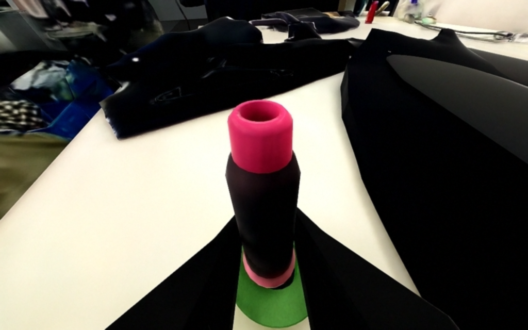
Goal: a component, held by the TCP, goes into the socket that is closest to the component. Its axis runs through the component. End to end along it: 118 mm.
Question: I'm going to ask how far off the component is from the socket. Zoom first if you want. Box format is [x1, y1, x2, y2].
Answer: [110, 10, 430, 330]
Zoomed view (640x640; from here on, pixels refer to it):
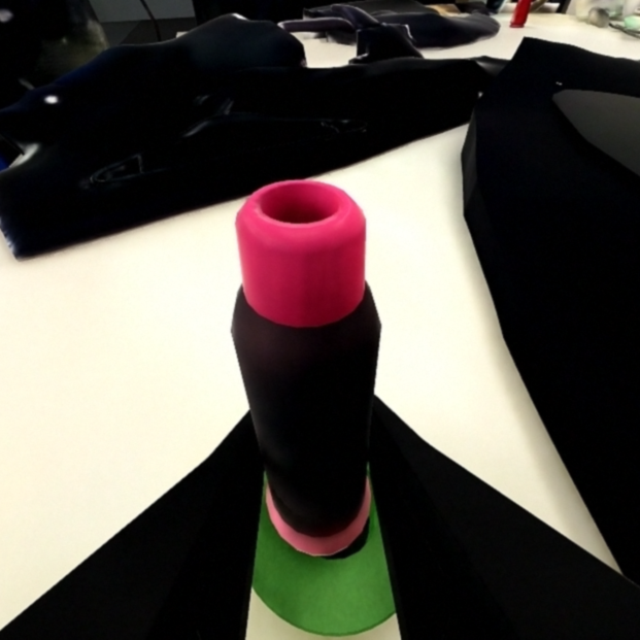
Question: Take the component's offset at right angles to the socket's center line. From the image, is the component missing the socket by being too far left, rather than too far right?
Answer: Yes
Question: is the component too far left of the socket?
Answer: yes
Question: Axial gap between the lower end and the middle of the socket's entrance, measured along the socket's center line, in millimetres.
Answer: Unclear when looking along the axis: about 9 to 26 mm. A look from the side would settle it.
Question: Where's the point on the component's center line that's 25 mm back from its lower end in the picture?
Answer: (317, 468)
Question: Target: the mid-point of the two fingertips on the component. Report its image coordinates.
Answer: (314, 412)
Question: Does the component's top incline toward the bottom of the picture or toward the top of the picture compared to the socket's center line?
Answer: up
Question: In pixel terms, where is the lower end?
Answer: (318, 492)
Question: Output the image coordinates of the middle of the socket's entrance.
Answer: (330, 497)
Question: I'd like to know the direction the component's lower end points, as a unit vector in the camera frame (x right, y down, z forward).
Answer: [0.03, 0.72, 0.70]
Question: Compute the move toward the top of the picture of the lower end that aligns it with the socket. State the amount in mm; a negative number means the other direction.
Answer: +1.9
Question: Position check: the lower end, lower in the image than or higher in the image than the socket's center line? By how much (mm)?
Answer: 1.9 mm lower
